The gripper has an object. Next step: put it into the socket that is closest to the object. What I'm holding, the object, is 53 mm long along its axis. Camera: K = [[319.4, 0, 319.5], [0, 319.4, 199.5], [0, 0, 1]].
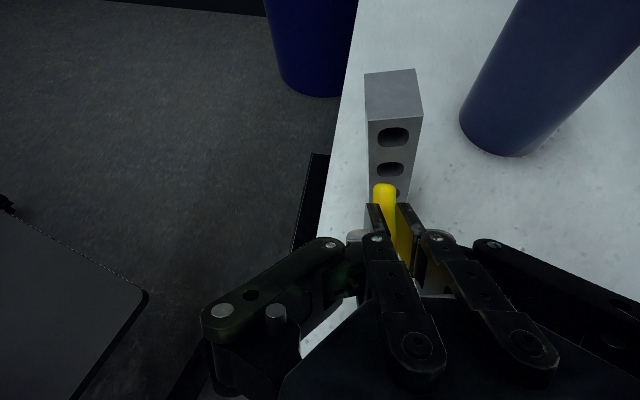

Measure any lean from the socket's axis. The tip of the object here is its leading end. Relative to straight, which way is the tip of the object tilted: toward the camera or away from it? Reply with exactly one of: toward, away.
toward
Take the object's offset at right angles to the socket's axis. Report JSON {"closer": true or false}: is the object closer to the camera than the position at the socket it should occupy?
{"closer": false}
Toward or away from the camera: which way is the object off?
Away from the camera
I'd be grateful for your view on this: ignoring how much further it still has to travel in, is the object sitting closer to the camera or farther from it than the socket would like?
farther
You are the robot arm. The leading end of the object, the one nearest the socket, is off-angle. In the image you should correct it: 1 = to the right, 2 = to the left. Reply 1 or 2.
2
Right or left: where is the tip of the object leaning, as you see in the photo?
right
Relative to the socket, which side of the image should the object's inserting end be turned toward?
Left
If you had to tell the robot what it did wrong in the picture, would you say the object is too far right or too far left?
I'd say it's too far left.
